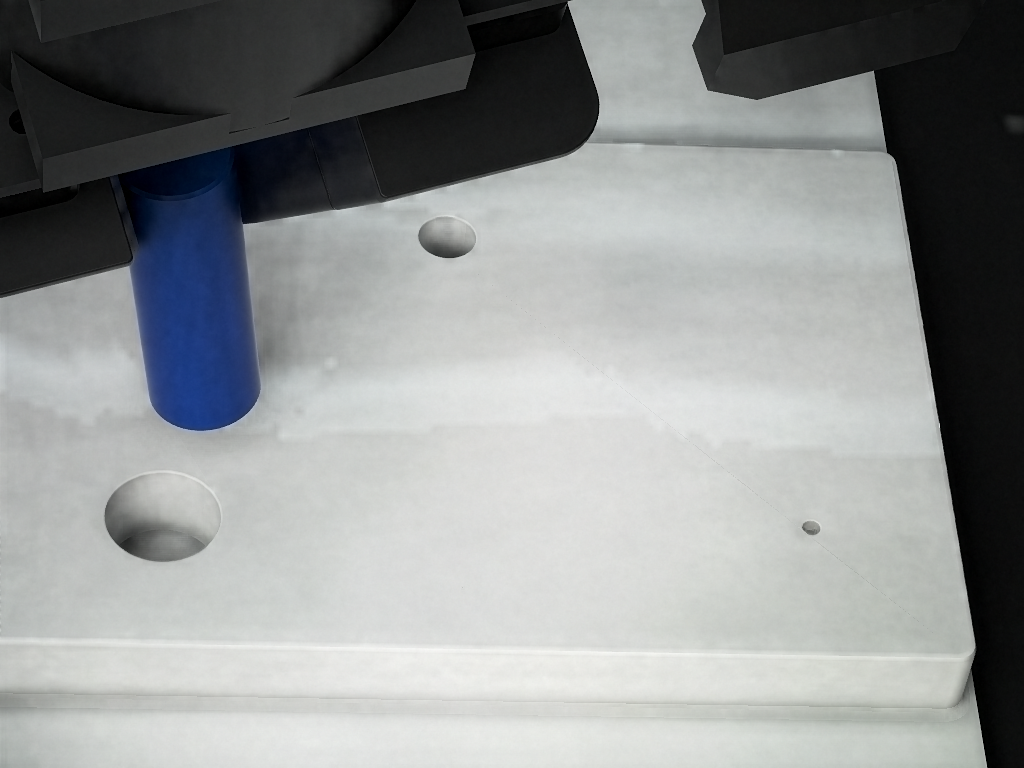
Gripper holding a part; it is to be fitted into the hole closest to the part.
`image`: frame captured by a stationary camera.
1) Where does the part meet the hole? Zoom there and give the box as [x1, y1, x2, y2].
[0, 60, 570, 630]
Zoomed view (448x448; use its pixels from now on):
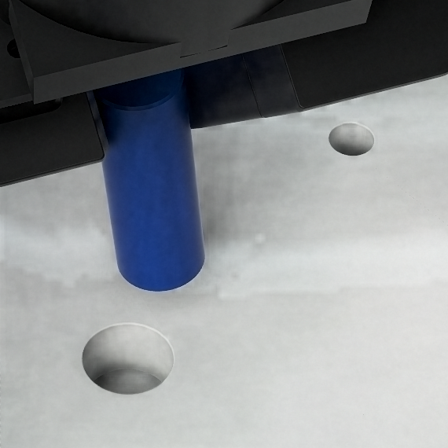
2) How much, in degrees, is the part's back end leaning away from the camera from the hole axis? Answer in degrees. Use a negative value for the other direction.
-2
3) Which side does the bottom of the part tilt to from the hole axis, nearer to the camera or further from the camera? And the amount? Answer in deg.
Further, 2°
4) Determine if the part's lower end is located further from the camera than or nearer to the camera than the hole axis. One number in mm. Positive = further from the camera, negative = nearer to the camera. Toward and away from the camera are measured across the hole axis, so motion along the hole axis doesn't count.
5.8
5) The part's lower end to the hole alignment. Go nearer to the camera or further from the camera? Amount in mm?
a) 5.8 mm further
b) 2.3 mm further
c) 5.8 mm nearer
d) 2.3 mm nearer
c
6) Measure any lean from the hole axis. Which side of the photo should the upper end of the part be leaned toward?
The right.
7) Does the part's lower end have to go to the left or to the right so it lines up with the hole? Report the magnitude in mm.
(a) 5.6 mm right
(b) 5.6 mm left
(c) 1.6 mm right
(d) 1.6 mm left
b
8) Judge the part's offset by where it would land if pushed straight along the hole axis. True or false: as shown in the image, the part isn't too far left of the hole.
True
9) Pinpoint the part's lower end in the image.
(161, 258)
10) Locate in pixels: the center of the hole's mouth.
(128, 357)
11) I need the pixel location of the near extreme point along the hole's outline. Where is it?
(127, 393)
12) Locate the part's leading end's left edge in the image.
(117, 260)
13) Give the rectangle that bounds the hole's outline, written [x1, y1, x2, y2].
[82, 323, 173, 393]
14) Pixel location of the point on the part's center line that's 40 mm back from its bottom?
(141, 110)
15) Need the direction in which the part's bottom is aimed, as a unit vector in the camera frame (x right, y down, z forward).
[0.02, 0.64, 0.77]
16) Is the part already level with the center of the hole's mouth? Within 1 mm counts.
No
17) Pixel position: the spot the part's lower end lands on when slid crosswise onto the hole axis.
(129, 282)
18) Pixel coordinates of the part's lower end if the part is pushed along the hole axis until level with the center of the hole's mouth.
(158, 334)
